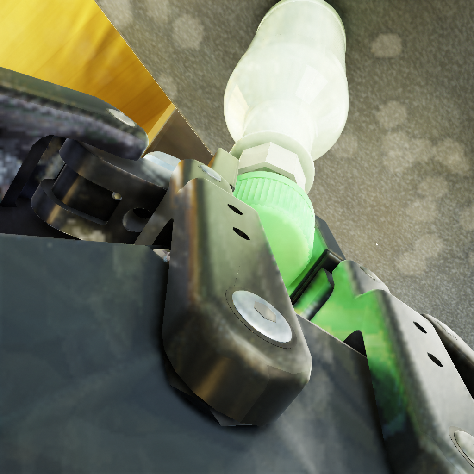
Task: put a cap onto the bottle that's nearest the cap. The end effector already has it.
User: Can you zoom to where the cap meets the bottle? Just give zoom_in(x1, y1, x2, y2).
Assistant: zoom_in(180, 100, 360, 280)
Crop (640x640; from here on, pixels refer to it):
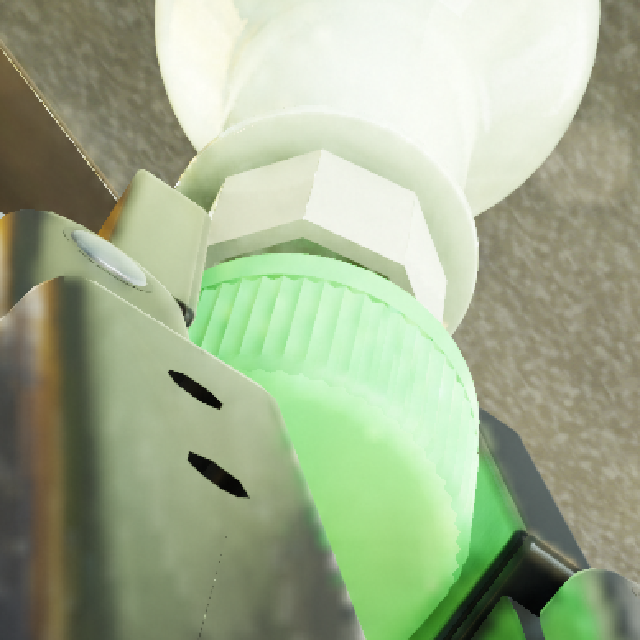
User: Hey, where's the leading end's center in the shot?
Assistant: (295, 418)
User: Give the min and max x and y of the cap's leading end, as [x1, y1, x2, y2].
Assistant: [117, 252, 478, 566]
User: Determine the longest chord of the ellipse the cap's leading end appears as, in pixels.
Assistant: 364
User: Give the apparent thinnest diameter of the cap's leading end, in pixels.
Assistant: 310
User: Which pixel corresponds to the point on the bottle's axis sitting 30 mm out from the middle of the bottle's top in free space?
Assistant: (240, 589)
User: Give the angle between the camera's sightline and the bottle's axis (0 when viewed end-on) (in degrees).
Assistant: 31.4
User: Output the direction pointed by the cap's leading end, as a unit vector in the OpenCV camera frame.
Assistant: [0.17, -0.54, 0.83]
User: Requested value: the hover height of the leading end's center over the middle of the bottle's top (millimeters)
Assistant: 9.9
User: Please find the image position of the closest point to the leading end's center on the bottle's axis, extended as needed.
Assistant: (281, 415)
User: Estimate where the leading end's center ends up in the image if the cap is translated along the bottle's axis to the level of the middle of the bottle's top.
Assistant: (310, 347)
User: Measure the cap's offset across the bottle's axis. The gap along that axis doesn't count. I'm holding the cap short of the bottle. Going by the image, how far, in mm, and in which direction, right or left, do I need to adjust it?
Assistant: 1.0 mm, left
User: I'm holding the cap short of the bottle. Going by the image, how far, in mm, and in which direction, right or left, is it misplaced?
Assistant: 1.0 mm, right
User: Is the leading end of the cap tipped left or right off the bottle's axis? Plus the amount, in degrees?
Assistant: 0.8° right
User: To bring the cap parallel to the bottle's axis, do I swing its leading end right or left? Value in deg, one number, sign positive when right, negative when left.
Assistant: -0.8
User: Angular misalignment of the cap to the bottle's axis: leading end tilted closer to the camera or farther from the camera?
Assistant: farther
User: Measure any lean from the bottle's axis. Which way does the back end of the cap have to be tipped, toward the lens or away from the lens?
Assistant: Away from the lens
